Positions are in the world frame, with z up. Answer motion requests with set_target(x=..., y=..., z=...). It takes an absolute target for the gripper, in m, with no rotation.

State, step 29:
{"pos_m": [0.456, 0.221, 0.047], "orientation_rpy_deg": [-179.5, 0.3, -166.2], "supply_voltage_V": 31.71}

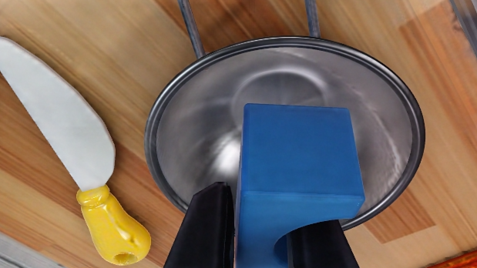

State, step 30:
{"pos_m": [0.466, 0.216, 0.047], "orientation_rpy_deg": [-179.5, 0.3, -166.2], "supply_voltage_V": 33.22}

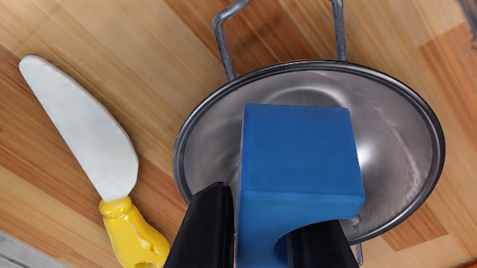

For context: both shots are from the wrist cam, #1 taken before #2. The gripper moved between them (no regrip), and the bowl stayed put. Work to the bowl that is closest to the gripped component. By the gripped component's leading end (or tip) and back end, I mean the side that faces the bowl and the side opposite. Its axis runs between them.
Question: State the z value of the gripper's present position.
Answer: 0.047 m

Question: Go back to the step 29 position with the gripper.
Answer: set_target(x=0.456, y=0.221, z=0.047)
